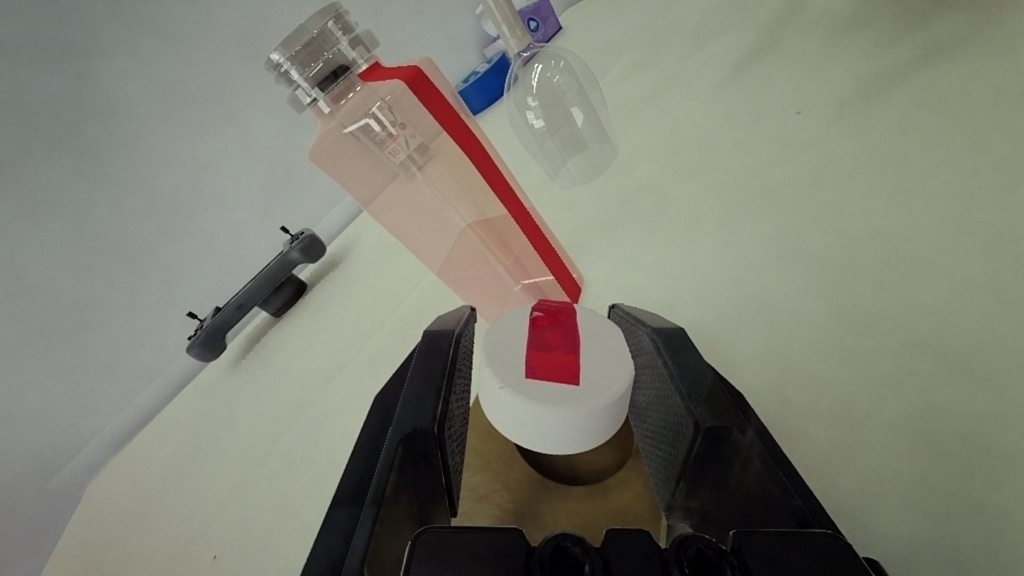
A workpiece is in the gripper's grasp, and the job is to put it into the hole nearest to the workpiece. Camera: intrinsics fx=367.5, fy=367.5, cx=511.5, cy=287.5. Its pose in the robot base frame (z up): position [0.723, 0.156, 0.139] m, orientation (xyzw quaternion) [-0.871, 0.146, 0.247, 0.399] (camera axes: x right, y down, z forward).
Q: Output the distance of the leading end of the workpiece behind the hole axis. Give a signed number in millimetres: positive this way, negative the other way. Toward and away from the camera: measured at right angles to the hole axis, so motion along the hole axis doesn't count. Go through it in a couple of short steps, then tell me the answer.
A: Leading end at (552, 384), hole at (572, 416)
Gap along the axis ≈ 26.9 mm
Pushed straight in, it lands at (553, 425)
Its miss has a component of 10.6 px toward the viewer
Scale that way ≈ 2.99 px/mm
Offset = 10.6 / 2.99 = 3.5 mm
Final answer: -3.5

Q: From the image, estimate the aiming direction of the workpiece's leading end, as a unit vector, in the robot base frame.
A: [-0.56, -0.07, -0.82]

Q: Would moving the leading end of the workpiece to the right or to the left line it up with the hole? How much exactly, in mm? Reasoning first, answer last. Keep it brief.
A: Leading end at (552, 384), hole at (572, 416)
Gap along the axis ≈ 26.9 mm
Pushed straight in, it lands at (553, 425)
Its miss has a component of 18.7 px to the left
Scale that way ≈ 3.12 px/mm
Offset = 18.7 / 3.12 = 6.0 mm
Final answer: Right, 6.0 mm

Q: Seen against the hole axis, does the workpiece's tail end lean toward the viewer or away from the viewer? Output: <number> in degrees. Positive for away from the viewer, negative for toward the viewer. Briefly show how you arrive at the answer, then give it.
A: Leading end at (552, 384)
10 mm back along its center line: (555, 358)
If it were straight, that would be at (552, 364)
The difference has a component of 6.8 px away from the viewer
At about 3.42 px/mm, that's 6.8 / 3.42 = 2.0 mm
Its tail end leans asin(2.0 / 10) = 12° that way, so its leading end points toward the viewer
Final answer: 12

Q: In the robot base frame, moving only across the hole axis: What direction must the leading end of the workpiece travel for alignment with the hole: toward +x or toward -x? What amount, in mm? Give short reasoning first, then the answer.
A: Move to the right ≈ 6.0 mm, along [0.86, -0.18, -0.47]
Move away from the viewer ≈ 3.5 mm, along [0.21, 0.98, 0.01]
x: 6.0 × 0.86 + 3.5 × 0.21 = 5.9 mm
Final answer: +x, 5.9 mm

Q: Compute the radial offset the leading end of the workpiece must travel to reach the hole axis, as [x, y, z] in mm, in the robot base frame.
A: [5.9, 2.4, -2.8]

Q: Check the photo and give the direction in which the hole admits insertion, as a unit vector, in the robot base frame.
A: [-0.46, 0.11, -0.88]

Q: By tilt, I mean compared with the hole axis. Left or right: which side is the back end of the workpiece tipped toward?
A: Right

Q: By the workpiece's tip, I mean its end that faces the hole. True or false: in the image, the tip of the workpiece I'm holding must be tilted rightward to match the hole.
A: True
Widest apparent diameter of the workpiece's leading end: 152 px
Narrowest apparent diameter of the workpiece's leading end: 119 px
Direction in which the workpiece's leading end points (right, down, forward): [-0.01, 0.81, 0.58]
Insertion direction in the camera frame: [0.09, 0.69, 0.72]
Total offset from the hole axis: 7.0 mm
